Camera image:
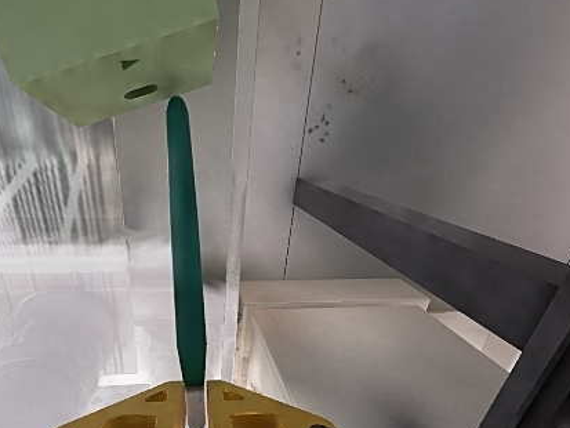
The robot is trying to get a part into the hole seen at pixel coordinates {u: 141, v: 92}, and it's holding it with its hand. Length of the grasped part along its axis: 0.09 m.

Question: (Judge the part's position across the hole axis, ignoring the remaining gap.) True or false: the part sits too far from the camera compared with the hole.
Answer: True

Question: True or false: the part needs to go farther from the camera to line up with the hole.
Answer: False

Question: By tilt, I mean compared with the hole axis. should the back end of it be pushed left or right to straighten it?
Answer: right

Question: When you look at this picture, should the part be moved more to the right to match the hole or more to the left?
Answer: left
